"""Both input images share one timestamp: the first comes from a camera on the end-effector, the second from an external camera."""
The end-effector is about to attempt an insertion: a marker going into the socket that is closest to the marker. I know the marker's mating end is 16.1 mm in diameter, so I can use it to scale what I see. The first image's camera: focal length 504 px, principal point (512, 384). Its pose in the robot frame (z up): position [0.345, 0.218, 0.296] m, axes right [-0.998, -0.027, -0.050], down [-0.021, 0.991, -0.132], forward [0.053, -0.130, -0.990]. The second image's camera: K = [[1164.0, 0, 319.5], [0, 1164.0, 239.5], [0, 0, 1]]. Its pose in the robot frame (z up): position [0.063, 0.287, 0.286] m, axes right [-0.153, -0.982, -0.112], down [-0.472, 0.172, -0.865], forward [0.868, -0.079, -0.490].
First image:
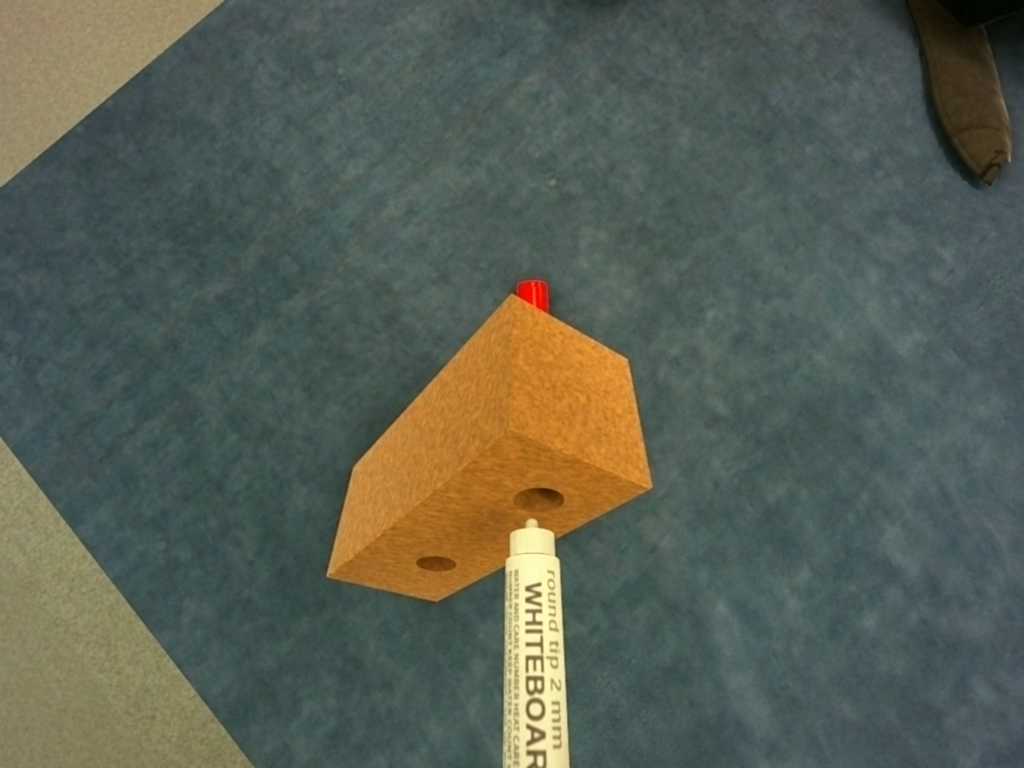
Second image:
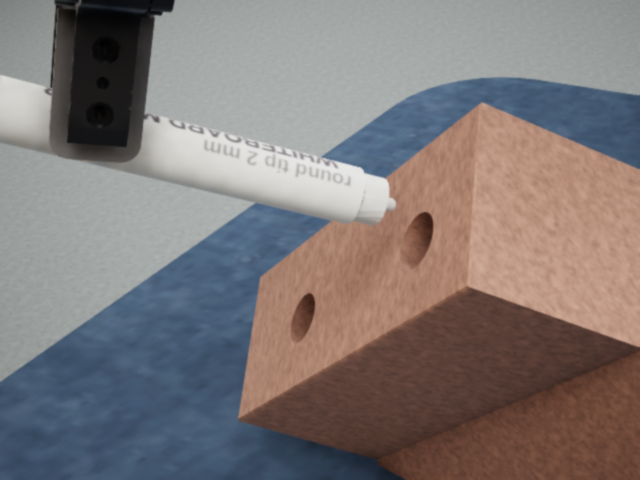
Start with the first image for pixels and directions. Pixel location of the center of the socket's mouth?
(538, 500)
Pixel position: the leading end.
(531, 518)
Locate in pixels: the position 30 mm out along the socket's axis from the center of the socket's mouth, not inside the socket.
(541, 591)
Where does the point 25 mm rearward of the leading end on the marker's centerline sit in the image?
(533, 604)
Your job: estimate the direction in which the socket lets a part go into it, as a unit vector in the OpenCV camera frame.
[0.01, -0.76, 0.65]
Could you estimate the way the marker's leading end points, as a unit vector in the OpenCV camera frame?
[0.00, -0.83, 0.56]
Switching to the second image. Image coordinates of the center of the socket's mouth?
(416, 240)
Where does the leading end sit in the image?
(395, 206)
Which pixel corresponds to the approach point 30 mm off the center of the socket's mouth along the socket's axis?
(323, 207)
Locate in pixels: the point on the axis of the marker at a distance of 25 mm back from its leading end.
(312, 185)
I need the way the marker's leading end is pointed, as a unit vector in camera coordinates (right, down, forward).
[0.92, 0.21, 0.33]
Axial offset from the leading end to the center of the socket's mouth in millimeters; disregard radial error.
10 mm
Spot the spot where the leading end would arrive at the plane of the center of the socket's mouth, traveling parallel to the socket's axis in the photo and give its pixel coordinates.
(425, 217)
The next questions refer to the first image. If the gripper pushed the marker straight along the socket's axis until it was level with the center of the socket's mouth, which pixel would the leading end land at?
(531, 490)
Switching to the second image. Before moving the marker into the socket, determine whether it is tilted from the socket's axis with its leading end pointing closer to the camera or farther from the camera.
Closer
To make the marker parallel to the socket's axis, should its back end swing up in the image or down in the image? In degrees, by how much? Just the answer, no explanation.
6.2° up
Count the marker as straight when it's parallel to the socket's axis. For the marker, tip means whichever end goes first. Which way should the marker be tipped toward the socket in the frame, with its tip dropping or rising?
dropping
